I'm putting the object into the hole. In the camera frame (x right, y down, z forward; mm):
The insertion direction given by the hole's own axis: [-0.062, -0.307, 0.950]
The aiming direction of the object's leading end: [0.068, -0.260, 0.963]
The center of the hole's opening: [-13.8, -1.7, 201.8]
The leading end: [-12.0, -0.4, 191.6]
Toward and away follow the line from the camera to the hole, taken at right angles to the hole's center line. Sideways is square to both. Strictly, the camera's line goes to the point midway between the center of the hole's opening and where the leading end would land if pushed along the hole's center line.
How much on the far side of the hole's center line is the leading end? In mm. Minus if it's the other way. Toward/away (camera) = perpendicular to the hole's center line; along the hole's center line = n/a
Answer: -2
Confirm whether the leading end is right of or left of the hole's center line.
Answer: right
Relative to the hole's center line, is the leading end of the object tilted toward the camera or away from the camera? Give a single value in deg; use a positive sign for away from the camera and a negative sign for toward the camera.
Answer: +3
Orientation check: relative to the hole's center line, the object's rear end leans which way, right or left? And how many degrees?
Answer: left, 8°
